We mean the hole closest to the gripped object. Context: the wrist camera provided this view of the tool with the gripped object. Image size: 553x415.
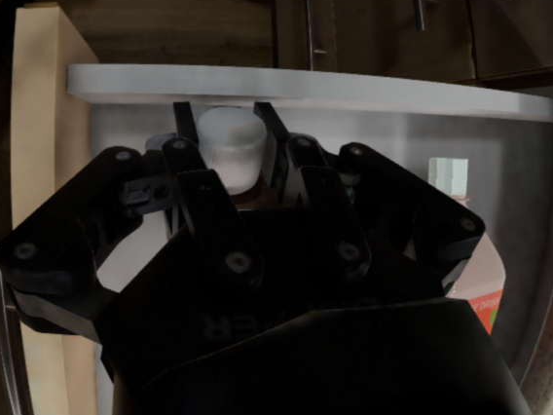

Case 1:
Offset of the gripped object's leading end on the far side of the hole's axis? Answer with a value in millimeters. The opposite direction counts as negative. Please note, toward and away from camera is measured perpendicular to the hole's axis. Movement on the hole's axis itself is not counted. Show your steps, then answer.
Leading end at (223, 170), hole at (228, 181)
Gap along the axis ≈ 3.5 mm
Pushed straight in, it lands at (222, 176)
Its miss has a component of 3.8 px farther from the camera
Scale that way ≈ 1.26 px/mm
Offset = 3.8 / 1.26 = 3.0 mm
Final answer: 3.0

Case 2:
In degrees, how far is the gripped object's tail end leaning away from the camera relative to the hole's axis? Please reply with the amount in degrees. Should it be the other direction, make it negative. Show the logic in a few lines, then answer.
If it were straight, the gripped object would be seen about 58° from end-on
It's seen about 50° from end-on
Its tail end leans 58 - 50 = 8° closer to the camera, so its leading end points farther from the camera
Final answer: -8
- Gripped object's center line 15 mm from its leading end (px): (227, 142)
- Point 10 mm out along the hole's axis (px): (231, 161)
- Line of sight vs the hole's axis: 57°
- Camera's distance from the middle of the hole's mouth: 16.5 cm
